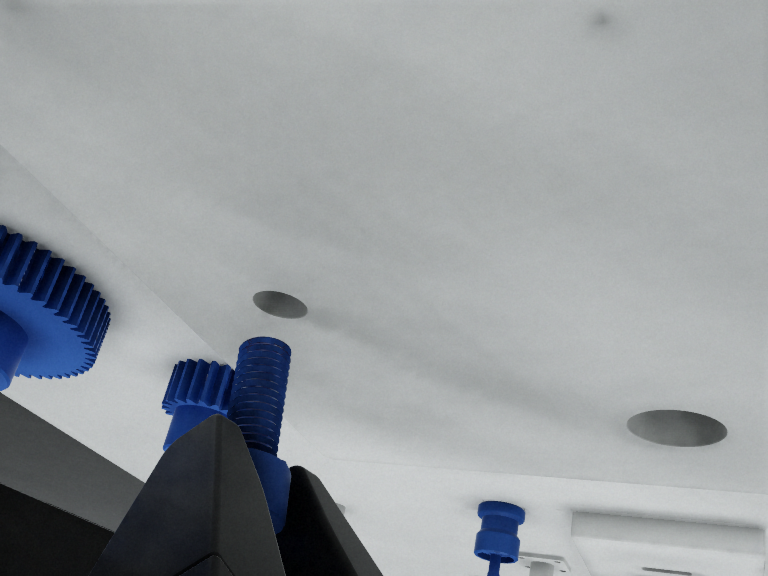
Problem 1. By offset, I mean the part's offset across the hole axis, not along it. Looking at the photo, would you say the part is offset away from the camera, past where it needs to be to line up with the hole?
No
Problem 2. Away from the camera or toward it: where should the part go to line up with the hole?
Away from it
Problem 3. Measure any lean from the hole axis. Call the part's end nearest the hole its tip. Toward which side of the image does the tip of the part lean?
Left
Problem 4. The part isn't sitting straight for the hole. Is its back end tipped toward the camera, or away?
Toward
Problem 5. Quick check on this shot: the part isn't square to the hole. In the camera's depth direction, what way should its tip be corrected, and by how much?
Toward the camera, 12°
